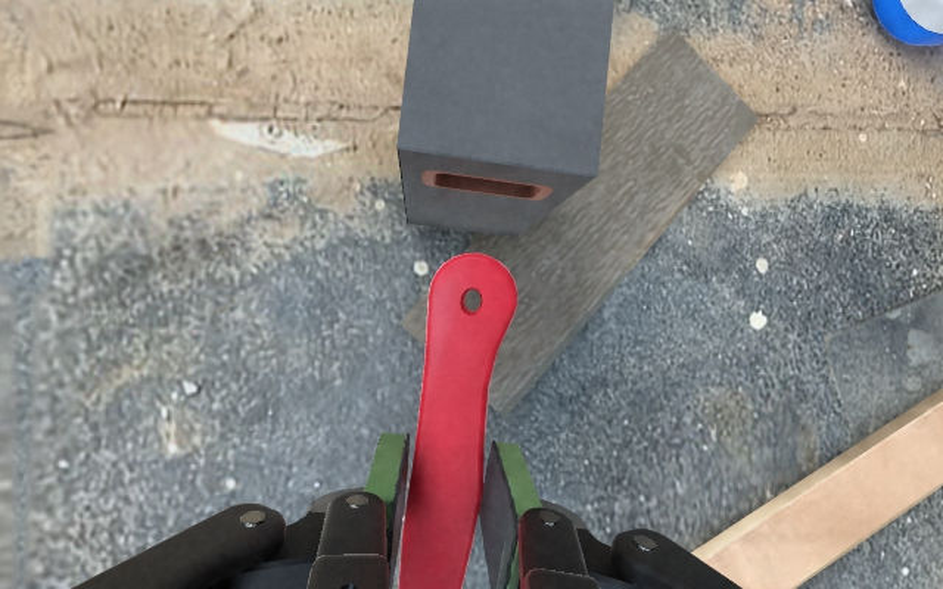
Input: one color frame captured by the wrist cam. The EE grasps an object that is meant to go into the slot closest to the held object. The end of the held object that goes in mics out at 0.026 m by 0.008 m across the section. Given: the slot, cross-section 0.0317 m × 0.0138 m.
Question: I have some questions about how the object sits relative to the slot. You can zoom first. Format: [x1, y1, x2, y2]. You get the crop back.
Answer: [240, 20, 780, 560]
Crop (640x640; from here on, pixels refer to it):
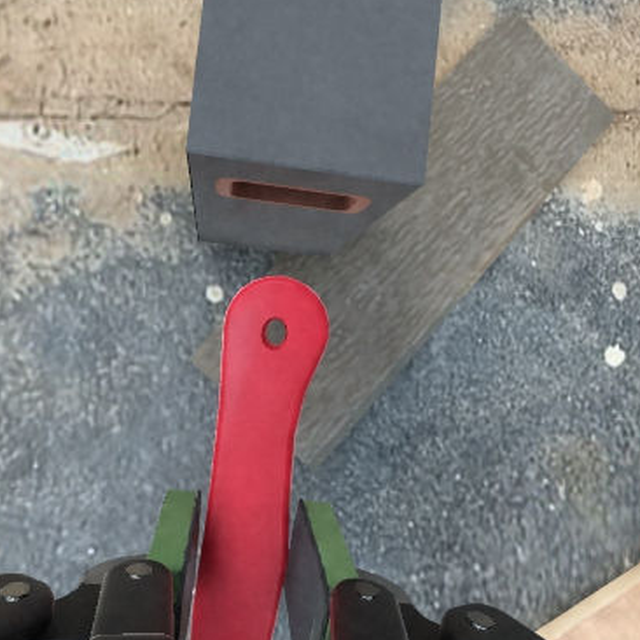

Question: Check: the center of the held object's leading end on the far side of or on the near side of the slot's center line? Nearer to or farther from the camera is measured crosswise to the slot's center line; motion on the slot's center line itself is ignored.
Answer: Near side

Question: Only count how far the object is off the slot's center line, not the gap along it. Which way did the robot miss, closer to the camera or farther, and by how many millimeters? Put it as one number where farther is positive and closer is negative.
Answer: -2.8 mm

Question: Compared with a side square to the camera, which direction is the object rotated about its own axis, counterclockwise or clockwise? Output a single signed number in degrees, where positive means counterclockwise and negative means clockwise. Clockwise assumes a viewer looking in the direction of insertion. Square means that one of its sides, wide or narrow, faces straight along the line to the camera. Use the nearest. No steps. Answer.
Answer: +6

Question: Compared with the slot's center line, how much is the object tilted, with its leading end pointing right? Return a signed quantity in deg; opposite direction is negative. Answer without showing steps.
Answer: +2

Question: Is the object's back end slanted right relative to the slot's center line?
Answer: No

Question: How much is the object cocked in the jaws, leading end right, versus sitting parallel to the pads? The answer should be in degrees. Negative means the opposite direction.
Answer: +1

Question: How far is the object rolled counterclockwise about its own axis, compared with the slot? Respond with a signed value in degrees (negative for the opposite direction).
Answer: +12

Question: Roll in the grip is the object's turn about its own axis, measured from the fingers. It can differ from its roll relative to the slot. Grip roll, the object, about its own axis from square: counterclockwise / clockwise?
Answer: Counterclockwise

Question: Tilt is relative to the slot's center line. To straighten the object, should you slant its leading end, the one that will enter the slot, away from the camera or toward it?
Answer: away
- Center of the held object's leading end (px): [284, 276]
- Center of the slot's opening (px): [292, 196]
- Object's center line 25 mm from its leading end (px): [270, 376]
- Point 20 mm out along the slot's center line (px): [283, 275]
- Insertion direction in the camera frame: [0.11, -0.99, 0.05]
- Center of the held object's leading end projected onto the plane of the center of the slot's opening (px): [293, 193]
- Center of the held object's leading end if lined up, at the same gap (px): [283, 277]
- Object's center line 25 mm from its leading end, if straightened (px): [273, 378]
